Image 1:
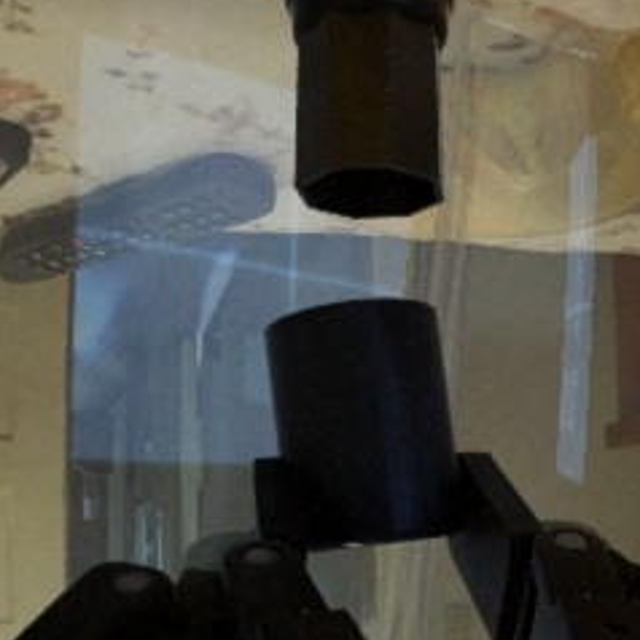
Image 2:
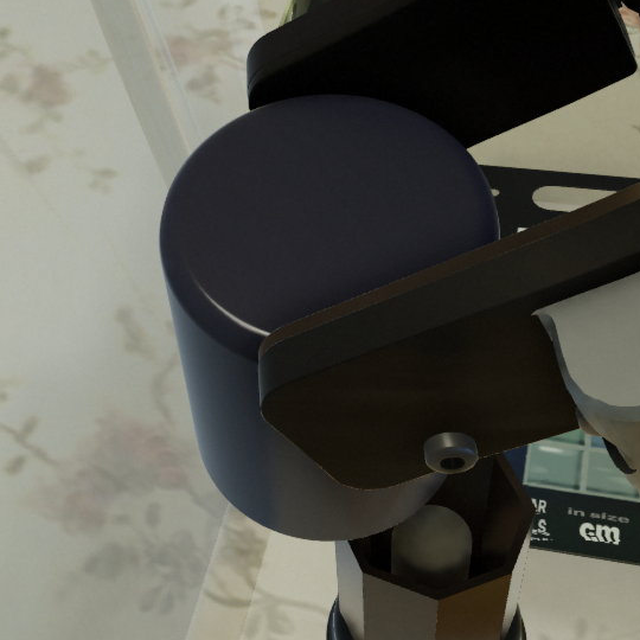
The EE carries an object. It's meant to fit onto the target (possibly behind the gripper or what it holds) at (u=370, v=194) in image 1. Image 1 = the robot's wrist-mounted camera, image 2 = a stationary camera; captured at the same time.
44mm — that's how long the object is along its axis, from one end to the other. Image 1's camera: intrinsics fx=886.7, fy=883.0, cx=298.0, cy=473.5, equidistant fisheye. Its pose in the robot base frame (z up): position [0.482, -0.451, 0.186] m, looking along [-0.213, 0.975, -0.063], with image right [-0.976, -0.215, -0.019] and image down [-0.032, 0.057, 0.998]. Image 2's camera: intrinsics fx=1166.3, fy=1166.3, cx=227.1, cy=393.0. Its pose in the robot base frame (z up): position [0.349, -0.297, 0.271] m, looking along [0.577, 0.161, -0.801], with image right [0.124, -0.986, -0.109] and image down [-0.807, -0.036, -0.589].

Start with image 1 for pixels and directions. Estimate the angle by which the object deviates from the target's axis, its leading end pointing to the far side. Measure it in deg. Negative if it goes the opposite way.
1

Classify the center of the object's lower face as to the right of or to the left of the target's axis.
Left

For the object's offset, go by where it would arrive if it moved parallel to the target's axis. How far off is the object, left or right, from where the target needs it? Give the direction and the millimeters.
3.9 mm left

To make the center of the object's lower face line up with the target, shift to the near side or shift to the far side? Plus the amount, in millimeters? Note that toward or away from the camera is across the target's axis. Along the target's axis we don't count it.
14.1 mm to the near side

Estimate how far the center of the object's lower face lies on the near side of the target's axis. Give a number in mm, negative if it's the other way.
-14.1

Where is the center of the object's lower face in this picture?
[350, 323]

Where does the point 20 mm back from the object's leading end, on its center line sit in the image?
[363, 422]

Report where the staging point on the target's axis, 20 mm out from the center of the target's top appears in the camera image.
[370, 294]

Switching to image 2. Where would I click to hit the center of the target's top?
[434, 508]

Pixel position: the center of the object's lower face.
[326, 418]

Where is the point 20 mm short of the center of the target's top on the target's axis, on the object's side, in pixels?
[439, 430]

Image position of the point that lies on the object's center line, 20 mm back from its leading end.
[327, 339]

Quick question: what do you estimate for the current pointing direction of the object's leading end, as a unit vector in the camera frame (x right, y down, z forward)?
[0.07, 0.48, 0.88]

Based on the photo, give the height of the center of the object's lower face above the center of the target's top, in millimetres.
22.1

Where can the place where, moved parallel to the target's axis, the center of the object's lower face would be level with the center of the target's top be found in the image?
[333, 504]

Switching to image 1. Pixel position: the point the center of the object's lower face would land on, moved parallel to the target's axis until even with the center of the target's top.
[350, 219]
